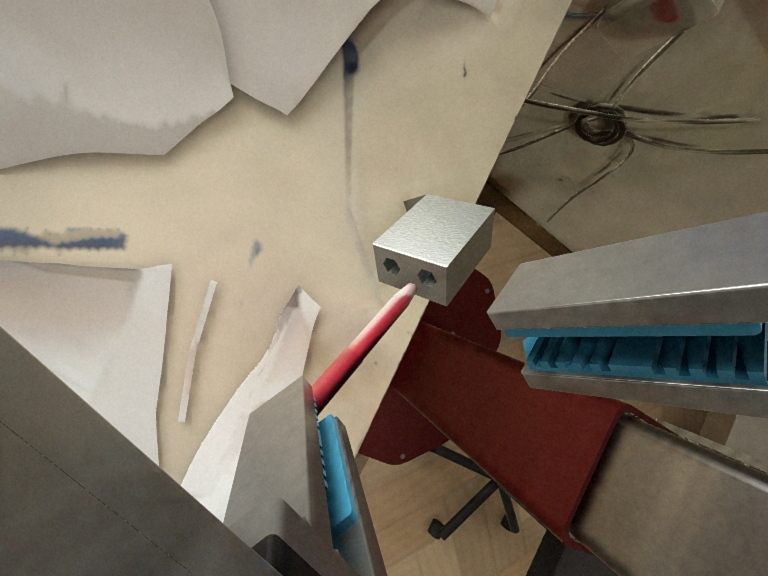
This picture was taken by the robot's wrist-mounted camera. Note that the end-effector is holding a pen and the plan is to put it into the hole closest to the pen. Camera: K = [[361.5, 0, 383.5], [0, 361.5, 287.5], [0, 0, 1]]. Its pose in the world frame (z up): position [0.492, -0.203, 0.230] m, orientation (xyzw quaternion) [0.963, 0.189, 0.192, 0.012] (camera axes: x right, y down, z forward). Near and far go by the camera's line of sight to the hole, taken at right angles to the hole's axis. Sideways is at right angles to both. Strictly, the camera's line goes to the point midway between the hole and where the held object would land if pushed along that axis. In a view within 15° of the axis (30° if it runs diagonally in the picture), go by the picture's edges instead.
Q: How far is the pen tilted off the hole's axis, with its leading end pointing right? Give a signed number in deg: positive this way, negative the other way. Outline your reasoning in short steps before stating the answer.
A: Leading end at (415, 284)
50 mm back along its center line: (355, 354)
If it were straight, that would be at (354, 354)
The difference has a component of 0.3 px right
At about 2.39 px/mm, that's 0.3 / 2.39 = 0.1 mm
Its rear end leans asin(0.1 / 50) = 0° that way
Final answer: 0
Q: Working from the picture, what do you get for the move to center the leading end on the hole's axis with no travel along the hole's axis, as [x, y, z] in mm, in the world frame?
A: [0.7, 2.7, 6.4]
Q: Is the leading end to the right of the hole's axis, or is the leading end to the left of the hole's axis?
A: left
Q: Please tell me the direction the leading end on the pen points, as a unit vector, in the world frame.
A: [0.48, 0.79, -0.39]
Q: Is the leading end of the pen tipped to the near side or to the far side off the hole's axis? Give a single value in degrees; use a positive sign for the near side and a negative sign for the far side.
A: 0
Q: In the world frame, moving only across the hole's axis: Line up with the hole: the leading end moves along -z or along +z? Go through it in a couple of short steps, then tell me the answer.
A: Move right ≈ 2.3 mm, along [0.86, -0.33, 0.40]
Move to the far side ≈ -6.6 mm, along [0.19, -0.52, -0.83]
z: 2.3 × 0.4 + -6.6 × -0.83 = 6.4 mm
Final answer: +z
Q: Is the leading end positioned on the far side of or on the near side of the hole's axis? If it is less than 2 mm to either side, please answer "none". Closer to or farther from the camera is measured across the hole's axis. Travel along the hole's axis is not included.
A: far side
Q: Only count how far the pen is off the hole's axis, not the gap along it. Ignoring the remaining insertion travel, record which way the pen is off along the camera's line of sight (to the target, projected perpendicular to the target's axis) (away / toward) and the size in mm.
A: Away, 6.6 mm
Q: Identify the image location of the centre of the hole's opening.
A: (426, 278)
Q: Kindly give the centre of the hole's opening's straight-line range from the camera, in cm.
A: 17.7 cm
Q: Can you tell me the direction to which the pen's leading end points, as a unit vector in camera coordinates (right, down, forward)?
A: [0.56, -0.59, 0.58]
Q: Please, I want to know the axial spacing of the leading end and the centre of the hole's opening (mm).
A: 2.1
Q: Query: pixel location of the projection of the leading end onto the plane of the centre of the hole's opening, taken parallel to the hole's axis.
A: (417, 281)
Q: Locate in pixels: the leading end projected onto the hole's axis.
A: (424, 280)
